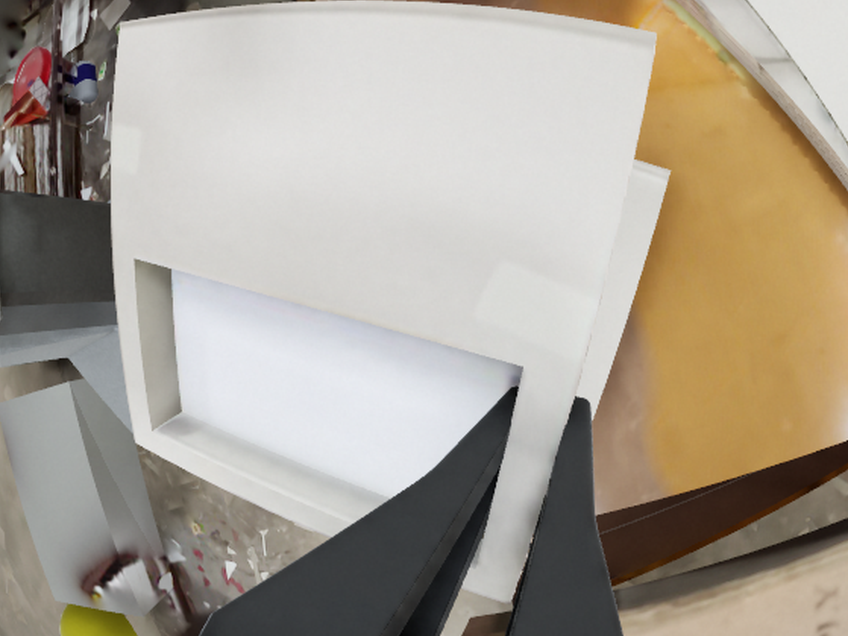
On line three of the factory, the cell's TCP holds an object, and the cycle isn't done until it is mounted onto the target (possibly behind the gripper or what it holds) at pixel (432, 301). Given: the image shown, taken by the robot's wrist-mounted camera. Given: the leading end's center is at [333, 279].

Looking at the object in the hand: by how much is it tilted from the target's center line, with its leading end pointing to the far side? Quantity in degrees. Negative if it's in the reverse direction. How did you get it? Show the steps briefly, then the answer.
Leading end at [333, 279]
10 mm back along its center line: [309, 290]
If it were straight, that would be at [311, 278]
The difference has a component of 2.4 px to the far side
At about 3.93 px/mm, that's 2.4 / 3.93 = 0.6 mm
Its tail end leans asin(0.6 / 10) = 3° that way, so its leading end points to the near side
Answer: -3
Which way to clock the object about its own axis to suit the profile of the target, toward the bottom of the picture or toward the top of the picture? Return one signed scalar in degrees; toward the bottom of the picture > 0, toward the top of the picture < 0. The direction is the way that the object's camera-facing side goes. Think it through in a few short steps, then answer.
Across its leading end, its midline runs from [325, 482] to [364, 19]
Matched to the target, that would run from [315, 477] to [377, 19]
So it's rolled about 3° toward the top of the picture
Answer: 3
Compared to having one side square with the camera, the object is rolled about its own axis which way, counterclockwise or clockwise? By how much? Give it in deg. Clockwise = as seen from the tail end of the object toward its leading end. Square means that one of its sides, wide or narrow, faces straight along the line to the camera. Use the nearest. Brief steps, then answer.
Across its leading end, its midline runs from [325, 482] to [364, 19]
Square to the camera, that would run from [435, 494] to [242, 59]
So it's rolled about 33° clockwise
Answer: 33 degrees clockwise
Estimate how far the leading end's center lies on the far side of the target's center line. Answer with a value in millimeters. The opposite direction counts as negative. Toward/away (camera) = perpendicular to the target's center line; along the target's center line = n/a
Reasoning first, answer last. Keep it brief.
Leading end at [333, 279], target at [432, 301]
Gap along the axis ≈ 51.5 mm
Pushed straight on, it lands at [410, 284]
Its miss has a component of 22.6 px to the far side
Scale that way ≈ 2.97 px/mm
Offset = 22.6 / 2.97 = 7.6 mm
Answer: 7.6
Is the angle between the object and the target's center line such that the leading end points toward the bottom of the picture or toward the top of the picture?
Up
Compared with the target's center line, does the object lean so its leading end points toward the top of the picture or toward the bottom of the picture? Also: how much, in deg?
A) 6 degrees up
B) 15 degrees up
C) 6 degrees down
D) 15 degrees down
B
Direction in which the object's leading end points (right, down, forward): [0.30, -0.36, 0.88]
